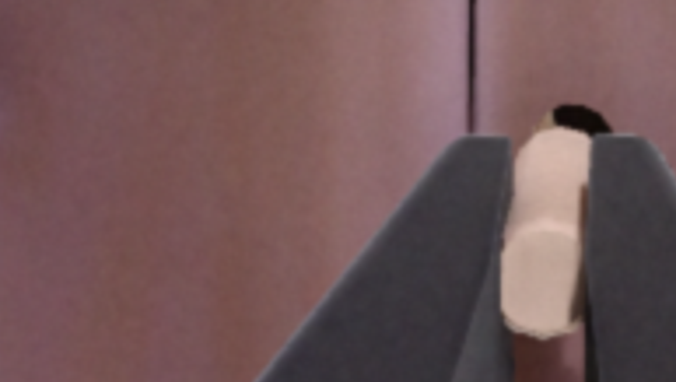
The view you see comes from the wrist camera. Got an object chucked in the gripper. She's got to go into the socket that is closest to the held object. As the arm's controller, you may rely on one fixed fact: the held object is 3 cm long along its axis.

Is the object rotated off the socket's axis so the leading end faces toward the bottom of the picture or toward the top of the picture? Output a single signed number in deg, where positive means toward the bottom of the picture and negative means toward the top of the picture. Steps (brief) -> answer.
Leading end at [560, 172]
30 mm back along its center line: [544, 280]
If it were straight, that would be at [493, 325]
The difference has a component of 44.1 px toward the top of the picture
At about 21.44 px/mm, that's 44.1 / 21.44 = 2.1 mm
Its tail end leans asin(2.1 / 30) = 4° that way, so its leading end points toward the bottom of the picture
Final answer: 4

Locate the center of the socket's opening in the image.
[572, 146]

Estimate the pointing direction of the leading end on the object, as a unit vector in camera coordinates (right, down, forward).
[-0.06, 0.00, 1.00]

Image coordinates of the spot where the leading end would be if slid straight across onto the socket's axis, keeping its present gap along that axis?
[555, 185]

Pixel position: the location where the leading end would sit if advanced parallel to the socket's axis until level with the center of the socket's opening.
[577, 134]
